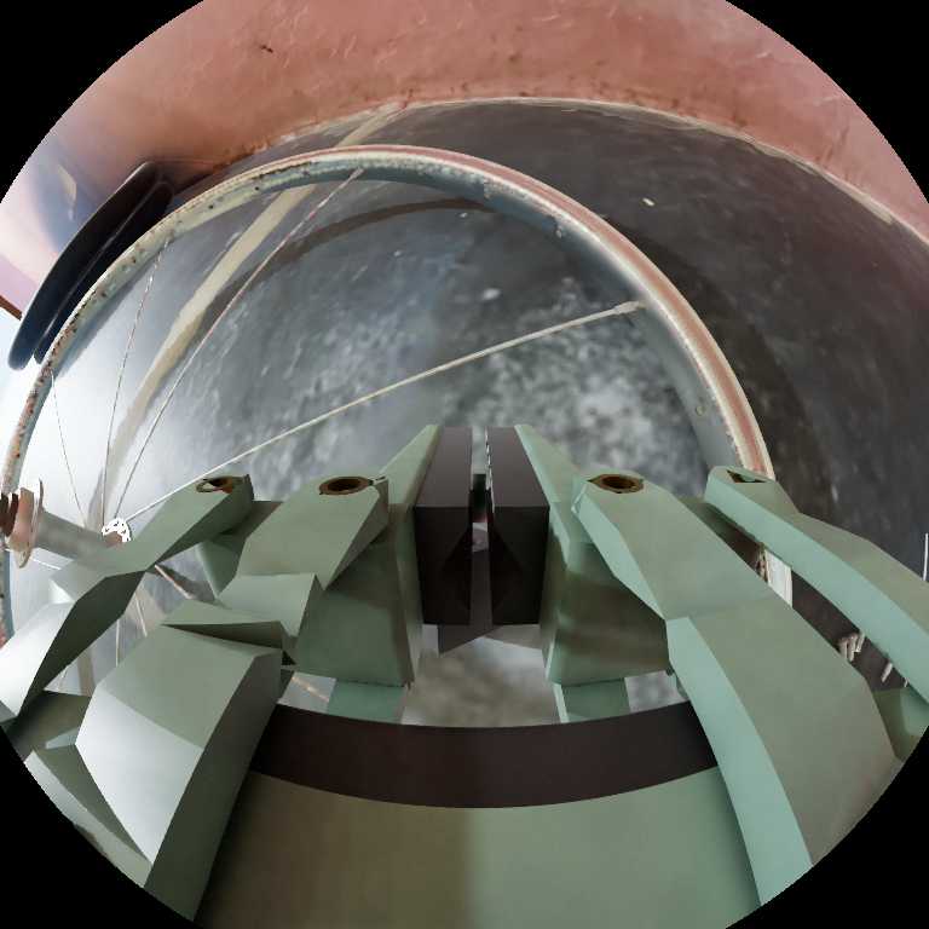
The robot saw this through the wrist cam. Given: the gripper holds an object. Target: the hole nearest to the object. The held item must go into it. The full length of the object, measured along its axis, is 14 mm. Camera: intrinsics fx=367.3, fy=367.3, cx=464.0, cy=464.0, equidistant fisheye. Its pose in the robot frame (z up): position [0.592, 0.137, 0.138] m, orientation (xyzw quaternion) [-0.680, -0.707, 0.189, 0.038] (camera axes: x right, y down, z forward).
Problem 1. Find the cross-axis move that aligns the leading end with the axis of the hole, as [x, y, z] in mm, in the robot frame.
[-2.5, -4.3, -5.6]
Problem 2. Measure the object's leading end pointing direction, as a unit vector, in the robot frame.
[0.95, 0.00, -0.30]
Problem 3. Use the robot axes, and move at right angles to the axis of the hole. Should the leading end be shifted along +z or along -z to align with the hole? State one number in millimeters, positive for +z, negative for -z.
-5.6
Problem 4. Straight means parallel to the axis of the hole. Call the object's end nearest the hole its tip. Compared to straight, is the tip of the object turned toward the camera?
Yes
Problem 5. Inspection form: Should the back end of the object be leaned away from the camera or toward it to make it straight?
The back end should be leaned 7° toward the camera.
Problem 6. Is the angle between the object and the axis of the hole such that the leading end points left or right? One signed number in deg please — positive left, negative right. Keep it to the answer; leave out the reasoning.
1
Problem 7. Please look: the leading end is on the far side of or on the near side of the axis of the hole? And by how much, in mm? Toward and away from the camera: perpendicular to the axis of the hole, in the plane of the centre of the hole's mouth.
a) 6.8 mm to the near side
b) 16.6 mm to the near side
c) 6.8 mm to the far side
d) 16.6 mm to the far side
a
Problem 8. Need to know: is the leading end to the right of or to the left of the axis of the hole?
right
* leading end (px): [479, 522]
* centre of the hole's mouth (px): [469, 541]
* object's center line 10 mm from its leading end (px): [479, 486]
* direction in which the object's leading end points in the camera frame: [0.00, 1.00, -0.02]
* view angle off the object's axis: 82°
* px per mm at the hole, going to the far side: 1.0
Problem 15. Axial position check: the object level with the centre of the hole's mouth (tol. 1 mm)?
no
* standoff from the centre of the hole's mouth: 7.7 mm
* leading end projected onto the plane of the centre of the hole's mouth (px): [479, 548]
